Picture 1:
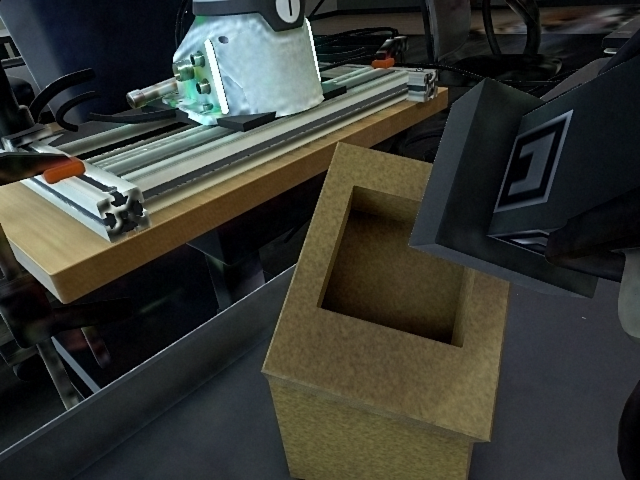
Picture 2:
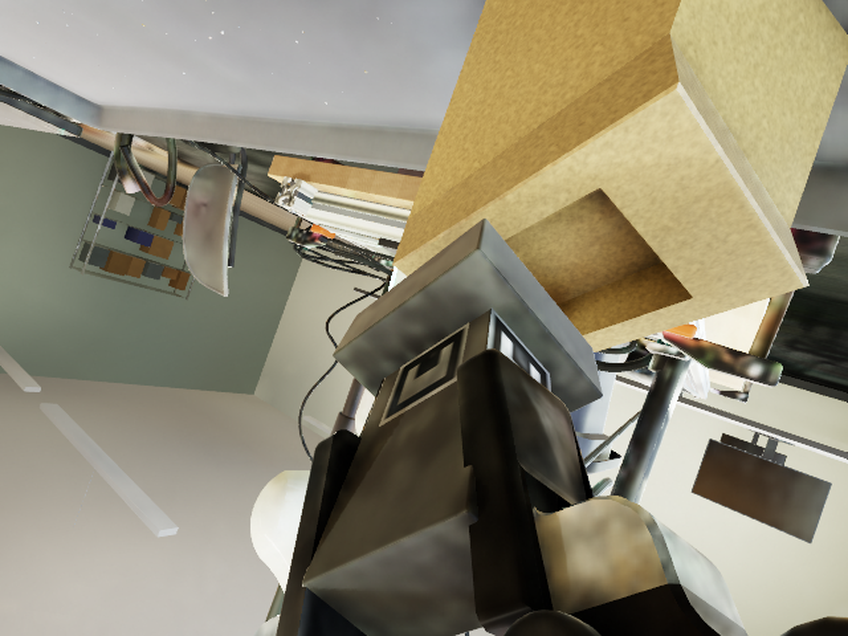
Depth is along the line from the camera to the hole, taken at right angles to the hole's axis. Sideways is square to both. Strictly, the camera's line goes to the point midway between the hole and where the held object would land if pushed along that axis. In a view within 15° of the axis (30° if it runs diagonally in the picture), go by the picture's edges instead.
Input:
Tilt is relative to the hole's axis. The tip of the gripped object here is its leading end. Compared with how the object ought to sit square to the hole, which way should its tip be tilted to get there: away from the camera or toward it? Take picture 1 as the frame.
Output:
Toward it
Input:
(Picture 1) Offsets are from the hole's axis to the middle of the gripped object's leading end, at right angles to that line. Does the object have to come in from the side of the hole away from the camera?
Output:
Yes
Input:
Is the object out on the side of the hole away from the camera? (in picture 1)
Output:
Yes
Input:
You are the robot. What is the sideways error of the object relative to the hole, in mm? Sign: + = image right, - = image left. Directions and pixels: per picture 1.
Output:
+14.7 mm
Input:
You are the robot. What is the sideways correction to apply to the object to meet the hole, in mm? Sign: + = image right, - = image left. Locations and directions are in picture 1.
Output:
-14.7 mm
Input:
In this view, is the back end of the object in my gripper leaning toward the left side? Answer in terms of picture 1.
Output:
No
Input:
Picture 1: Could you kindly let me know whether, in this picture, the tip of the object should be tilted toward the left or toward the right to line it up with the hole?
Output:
The tip should be tilted toward the right.
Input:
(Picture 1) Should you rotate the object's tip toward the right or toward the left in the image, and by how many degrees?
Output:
Toward the right, 19.0°
